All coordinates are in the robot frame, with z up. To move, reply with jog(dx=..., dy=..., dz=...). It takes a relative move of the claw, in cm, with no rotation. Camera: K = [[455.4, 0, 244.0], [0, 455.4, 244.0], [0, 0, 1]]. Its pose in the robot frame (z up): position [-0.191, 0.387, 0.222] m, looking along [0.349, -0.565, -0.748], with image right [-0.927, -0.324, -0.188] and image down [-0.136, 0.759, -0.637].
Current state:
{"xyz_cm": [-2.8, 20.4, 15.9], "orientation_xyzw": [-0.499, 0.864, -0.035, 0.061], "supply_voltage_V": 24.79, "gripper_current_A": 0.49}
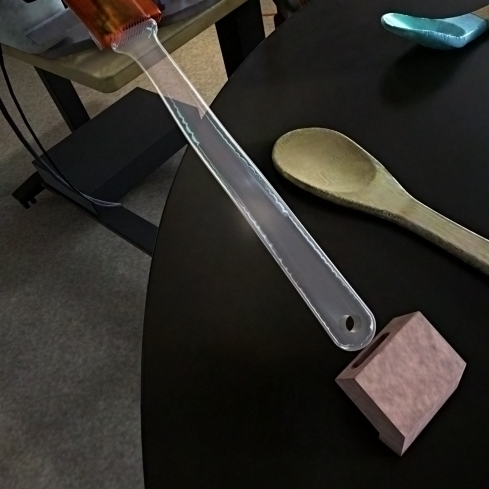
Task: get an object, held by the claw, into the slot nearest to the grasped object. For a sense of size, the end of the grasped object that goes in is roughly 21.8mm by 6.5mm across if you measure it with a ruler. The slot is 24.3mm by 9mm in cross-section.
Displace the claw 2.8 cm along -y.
jog(dx=0.0, dy=-2.8, dz=0.0)
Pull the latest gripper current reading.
0.49 A
